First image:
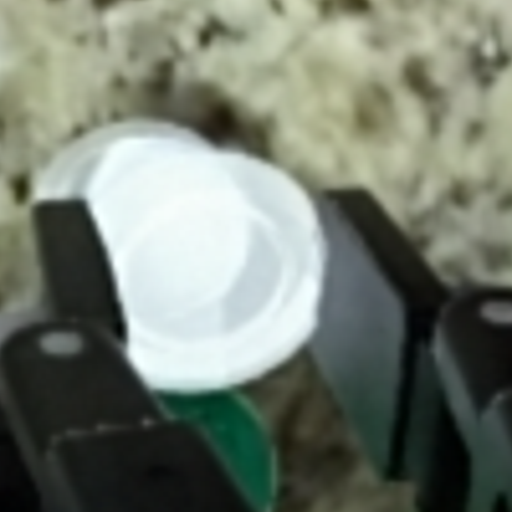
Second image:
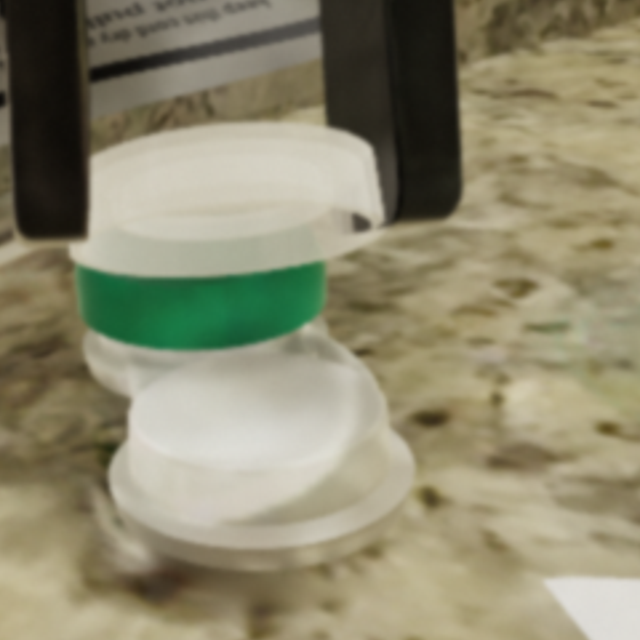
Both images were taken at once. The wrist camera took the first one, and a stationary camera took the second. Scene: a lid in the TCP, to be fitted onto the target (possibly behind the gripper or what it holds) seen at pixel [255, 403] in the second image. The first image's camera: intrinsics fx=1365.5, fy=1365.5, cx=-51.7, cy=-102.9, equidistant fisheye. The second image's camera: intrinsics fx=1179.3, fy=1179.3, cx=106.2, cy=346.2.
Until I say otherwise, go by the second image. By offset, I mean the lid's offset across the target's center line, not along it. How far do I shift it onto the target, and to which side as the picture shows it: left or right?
2 mm to the right

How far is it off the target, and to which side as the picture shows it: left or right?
2 mm to the left

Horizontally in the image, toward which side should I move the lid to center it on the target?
The right.

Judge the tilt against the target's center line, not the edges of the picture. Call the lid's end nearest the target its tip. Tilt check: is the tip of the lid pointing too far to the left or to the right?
right

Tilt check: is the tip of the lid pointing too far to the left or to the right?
right

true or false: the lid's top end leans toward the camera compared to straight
false

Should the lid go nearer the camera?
Yes

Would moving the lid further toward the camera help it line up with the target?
Yes
